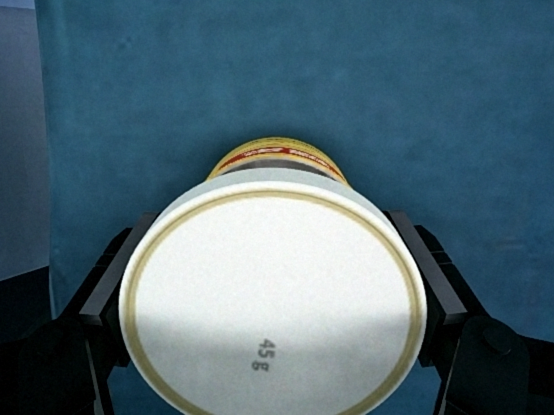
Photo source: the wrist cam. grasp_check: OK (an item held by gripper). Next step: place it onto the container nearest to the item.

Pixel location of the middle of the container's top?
x=274, y=251

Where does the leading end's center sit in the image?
x=272, y=298

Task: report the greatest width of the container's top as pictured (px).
200

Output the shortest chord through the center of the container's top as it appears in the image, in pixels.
183

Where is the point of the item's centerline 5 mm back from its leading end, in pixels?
x=271, y=312

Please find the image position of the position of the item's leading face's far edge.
x=269, y=405

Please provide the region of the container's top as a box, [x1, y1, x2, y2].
[175, 155, 375, 339]

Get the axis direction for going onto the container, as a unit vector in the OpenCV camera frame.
[0.02, -0.16, 0.99]

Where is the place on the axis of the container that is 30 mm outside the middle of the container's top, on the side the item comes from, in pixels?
x=273, y=308

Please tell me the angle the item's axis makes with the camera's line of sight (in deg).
41.0

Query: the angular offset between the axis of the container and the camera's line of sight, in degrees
29.1

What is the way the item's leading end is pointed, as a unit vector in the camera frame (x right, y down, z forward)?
[0.02, -0.24, 0.97]

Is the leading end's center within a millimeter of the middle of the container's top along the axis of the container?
no

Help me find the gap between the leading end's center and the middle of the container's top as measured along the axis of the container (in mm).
31

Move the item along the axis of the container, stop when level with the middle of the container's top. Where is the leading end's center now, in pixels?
x=274, y=242

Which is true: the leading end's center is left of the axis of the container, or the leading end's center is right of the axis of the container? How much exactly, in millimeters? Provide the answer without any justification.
0 mm

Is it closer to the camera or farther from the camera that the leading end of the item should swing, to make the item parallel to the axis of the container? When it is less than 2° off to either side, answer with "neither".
farther

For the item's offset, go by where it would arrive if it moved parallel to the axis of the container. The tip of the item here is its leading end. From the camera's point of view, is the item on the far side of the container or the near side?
The near side

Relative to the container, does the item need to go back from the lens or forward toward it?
Back from the lens, 3 mm.
